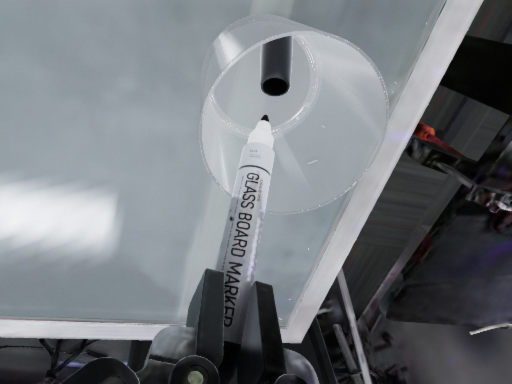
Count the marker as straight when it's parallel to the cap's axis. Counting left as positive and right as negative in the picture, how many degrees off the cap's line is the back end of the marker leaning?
6°
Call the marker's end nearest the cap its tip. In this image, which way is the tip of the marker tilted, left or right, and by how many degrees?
Right, 6 degrees
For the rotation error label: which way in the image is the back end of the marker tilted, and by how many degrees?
Left, 6°
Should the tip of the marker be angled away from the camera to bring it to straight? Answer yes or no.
no
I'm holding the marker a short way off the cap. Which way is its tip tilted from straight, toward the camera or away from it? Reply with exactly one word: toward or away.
away
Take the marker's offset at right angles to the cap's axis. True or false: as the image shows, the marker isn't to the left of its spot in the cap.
False
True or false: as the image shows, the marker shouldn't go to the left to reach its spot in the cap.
True
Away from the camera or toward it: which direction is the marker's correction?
Toward the camera.
